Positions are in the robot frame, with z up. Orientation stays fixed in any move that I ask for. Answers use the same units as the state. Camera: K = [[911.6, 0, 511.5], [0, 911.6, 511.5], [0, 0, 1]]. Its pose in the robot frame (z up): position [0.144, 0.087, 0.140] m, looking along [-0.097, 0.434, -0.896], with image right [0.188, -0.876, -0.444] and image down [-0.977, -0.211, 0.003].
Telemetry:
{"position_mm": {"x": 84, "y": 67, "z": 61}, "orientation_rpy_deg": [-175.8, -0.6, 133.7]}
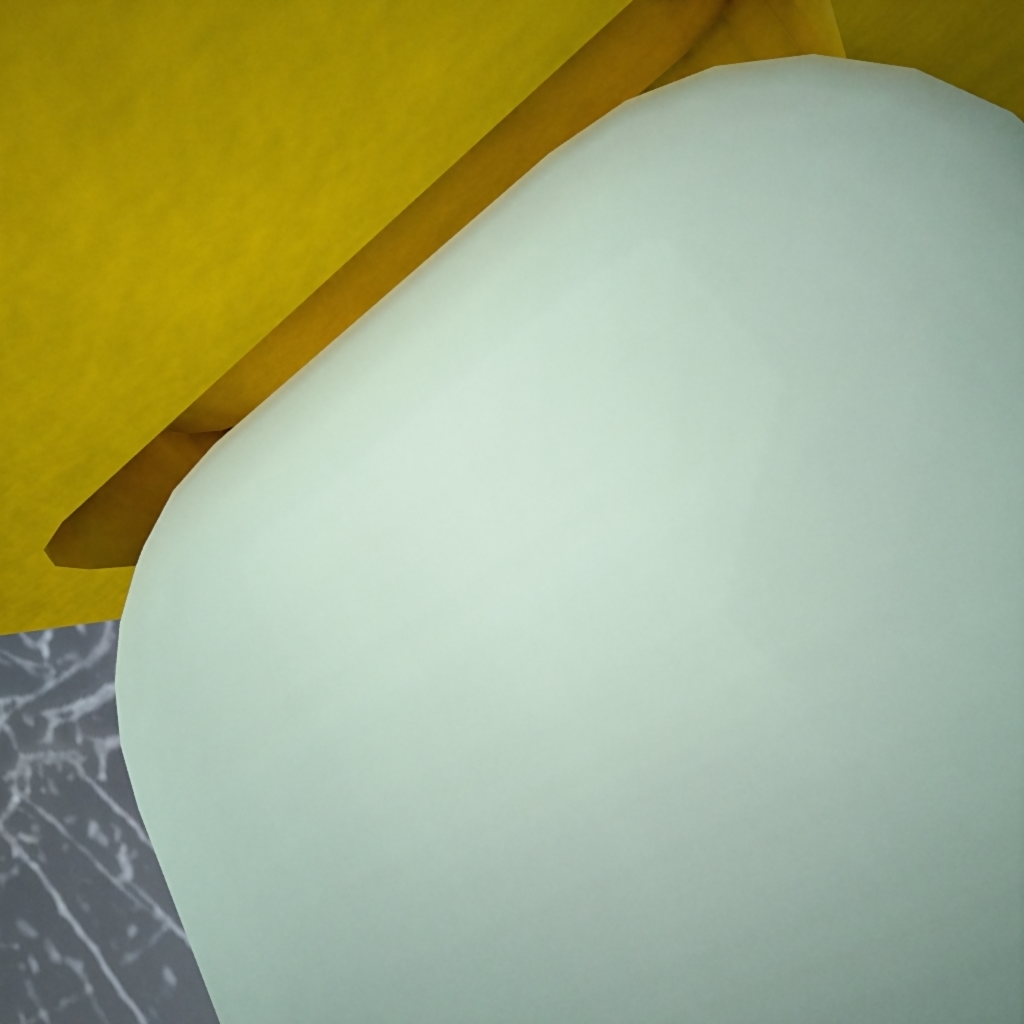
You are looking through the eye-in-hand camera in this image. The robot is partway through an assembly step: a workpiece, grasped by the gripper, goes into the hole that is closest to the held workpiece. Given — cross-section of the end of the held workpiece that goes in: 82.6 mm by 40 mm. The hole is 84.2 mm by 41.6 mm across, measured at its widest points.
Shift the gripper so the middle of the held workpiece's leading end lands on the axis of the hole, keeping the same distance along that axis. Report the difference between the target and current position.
{"x": -2, "y": 2, "z": -3}
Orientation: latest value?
[-175.8, -0.6, 133.7]
